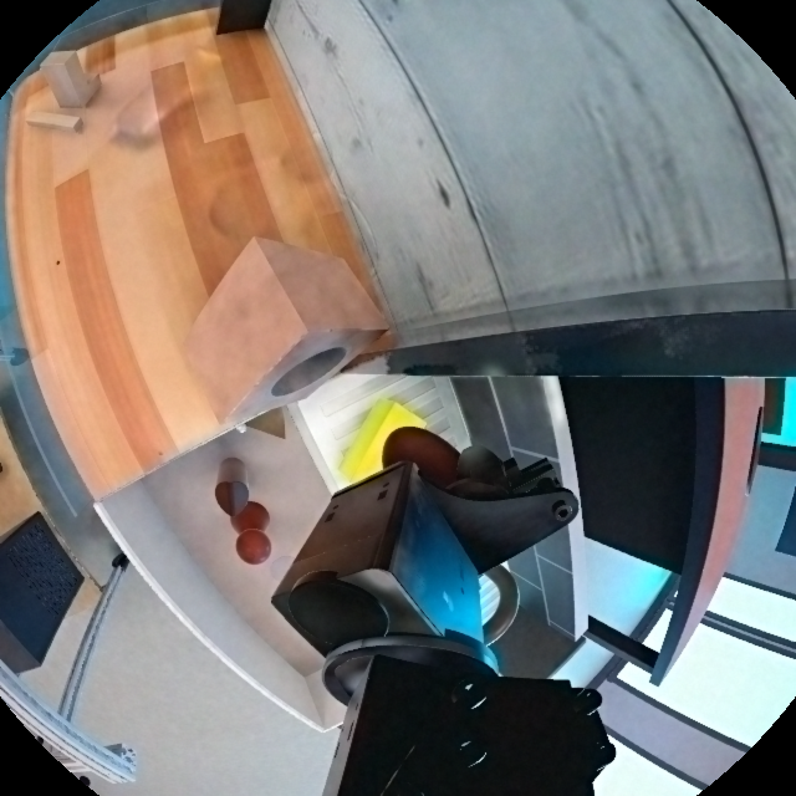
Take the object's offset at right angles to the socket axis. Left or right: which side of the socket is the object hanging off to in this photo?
right
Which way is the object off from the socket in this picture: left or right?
right
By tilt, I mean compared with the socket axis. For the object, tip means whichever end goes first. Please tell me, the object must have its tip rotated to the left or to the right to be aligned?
To the right.
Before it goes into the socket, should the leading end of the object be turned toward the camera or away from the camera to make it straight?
away
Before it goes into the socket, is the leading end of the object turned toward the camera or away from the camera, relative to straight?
toward
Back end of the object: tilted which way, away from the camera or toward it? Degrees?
Away from the camera, 10.0°
